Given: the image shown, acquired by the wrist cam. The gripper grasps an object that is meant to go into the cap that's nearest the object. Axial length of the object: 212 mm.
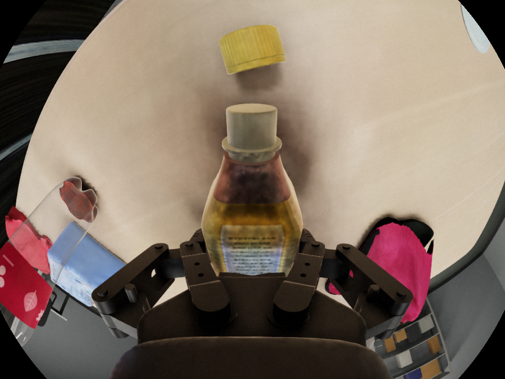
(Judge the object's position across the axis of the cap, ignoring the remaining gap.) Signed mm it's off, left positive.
7.9 mm

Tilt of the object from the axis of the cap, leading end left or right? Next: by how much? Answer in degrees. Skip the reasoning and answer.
right, 14.3 degrees

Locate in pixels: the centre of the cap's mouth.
(257, 67)

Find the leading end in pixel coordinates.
(251, 107)

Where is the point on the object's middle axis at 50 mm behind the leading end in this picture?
(252, 189)

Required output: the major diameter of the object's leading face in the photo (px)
51 px

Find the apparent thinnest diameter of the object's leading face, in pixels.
10 px

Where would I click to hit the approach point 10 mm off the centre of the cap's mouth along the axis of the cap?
(261, 85)

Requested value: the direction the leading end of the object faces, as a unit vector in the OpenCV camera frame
[0.00, -0.81, -0.58]

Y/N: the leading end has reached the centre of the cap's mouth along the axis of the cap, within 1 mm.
no

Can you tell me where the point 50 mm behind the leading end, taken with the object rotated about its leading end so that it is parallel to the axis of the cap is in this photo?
(272, 188)

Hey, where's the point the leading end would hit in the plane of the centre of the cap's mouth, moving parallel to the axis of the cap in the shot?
(241, 70)
